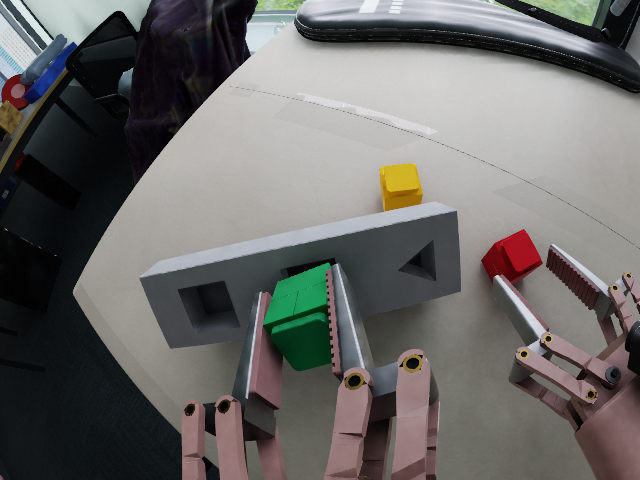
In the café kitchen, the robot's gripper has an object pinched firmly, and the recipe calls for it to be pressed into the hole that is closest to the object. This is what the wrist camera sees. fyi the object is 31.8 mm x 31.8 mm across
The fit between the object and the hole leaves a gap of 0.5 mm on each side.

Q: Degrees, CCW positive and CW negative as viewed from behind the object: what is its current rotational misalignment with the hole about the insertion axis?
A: 13°
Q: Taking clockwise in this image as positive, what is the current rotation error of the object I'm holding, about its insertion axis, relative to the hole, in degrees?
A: -13°
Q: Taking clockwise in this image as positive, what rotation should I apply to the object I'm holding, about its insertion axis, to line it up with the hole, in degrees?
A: +13°
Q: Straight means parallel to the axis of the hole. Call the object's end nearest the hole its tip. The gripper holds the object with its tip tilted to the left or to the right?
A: The tip is tilted to the right.
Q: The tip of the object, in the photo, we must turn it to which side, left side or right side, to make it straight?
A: left
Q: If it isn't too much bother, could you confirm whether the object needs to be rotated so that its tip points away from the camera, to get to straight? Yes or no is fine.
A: Yes
